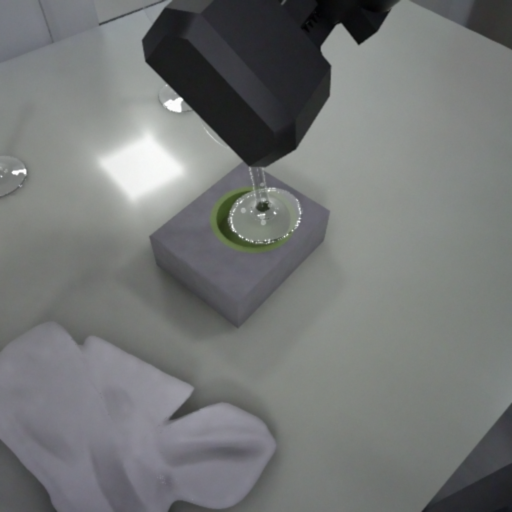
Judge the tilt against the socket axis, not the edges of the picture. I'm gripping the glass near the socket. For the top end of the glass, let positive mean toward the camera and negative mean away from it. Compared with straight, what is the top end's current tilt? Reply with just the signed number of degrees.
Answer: -3
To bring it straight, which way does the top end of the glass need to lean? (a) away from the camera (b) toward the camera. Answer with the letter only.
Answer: b
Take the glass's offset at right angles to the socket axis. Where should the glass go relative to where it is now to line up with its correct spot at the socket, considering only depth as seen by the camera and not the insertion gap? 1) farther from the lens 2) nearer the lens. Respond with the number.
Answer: 1
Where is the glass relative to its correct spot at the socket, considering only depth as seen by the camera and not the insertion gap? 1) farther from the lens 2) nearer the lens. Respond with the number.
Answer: 2
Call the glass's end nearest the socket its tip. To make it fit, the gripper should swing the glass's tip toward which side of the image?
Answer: Left
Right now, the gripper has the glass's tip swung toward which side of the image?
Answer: Right
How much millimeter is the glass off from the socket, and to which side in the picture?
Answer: 8.9 mm to the right
